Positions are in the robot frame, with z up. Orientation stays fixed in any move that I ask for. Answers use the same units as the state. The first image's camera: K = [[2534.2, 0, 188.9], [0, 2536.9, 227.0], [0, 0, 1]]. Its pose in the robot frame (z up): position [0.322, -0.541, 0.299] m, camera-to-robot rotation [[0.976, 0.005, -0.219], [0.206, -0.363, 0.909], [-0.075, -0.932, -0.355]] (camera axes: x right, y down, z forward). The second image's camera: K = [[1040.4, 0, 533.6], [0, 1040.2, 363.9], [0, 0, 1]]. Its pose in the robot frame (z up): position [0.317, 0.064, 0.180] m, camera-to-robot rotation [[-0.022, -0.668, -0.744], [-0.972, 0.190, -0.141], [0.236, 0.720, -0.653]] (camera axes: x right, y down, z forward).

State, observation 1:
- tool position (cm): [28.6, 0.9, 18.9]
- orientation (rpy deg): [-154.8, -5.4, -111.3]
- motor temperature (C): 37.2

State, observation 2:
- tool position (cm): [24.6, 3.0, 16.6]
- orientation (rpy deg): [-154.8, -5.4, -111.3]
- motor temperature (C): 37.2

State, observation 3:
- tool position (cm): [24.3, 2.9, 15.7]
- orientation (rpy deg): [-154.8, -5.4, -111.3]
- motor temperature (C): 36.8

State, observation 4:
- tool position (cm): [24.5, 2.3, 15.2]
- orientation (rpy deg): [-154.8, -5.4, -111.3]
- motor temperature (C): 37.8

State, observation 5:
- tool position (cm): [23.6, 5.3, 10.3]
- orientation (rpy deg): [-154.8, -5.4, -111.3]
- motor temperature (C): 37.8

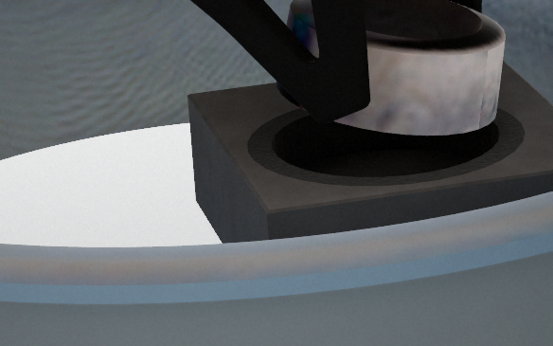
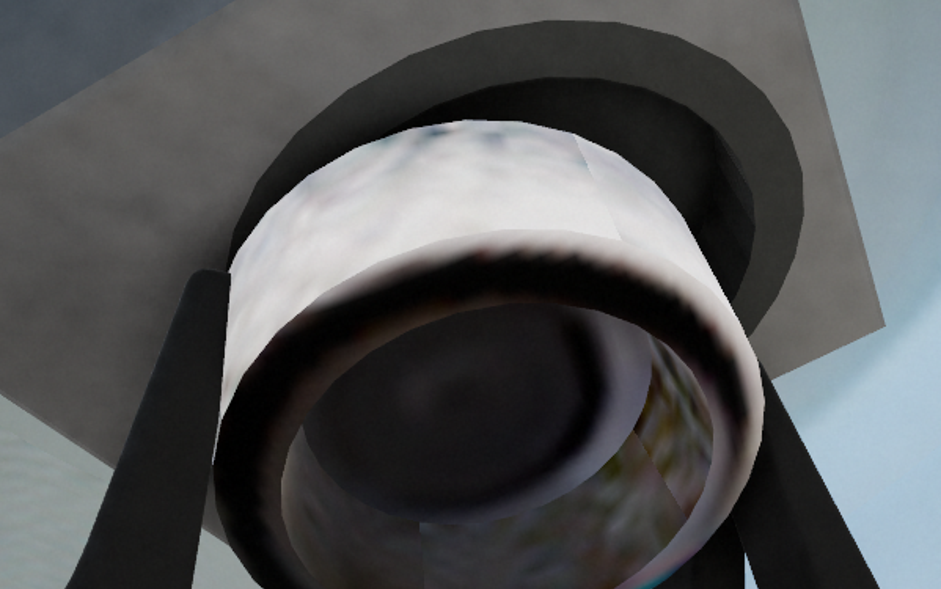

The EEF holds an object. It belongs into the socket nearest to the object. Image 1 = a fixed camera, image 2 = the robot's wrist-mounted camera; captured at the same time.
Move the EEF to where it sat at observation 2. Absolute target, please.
[24.6, 3.0, 16.6]

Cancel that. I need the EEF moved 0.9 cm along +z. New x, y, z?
[23.6, 5.3, 11.2]
